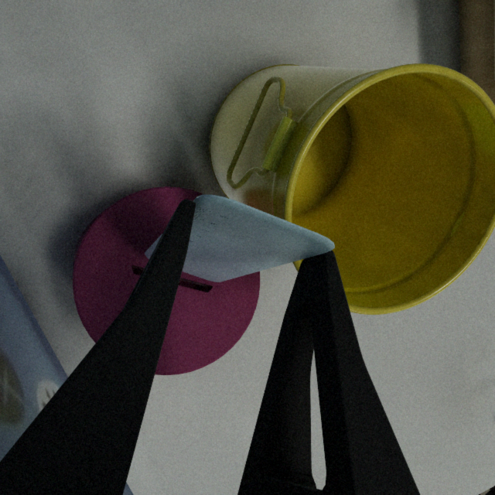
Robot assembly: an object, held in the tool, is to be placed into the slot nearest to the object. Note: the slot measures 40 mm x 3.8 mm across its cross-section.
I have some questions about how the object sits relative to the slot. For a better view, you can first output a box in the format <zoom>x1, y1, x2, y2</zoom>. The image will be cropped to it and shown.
<zoom>80, 150, 280, 350</zoom>
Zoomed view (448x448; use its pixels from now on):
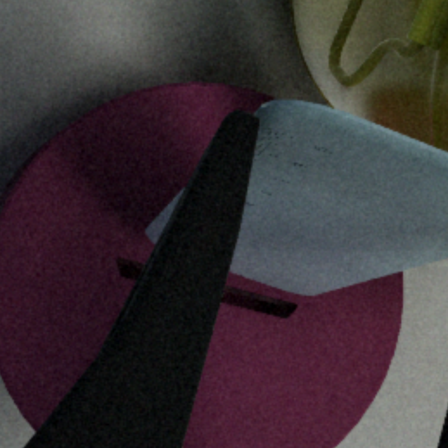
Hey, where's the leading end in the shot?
(227, 267)
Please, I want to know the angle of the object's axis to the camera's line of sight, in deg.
12
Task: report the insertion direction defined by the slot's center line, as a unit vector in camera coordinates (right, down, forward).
[-0.33, 0.07, 0.94]
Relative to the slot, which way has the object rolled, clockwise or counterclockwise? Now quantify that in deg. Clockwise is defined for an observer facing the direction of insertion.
4° clockwise
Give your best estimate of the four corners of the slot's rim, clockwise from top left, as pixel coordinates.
(117, 256), (296, 304), (292, 320), (112, 274)
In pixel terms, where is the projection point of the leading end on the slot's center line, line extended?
(213, 289)
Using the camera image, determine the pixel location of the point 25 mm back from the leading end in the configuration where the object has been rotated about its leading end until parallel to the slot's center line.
(254, 263)
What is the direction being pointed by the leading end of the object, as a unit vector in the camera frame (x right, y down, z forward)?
[-0.32, 0.14, 0.94]
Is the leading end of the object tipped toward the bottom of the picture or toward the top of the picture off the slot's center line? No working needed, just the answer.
down
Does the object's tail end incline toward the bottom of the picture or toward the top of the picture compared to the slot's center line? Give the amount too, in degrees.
4° up
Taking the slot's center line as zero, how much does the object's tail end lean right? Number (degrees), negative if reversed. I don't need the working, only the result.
-1
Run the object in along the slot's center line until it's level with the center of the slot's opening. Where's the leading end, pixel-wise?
(220, 268)
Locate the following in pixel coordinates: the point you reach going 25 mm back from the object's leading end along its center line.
(252, 254)
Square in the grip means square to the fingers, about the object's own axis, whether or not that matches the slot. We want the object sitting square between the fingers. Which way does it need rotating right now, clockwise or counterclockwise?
It needs rotating counterclockwise, by 2°.
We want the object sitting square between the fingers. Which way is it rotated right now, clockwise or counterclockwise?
Right now it's rotated clockwise, by 2°.
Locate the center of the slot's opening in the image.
(207, 289)
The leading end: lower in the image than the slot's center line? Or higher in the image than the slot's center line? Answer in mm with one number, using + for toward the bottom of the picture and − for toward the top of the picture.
-4.5
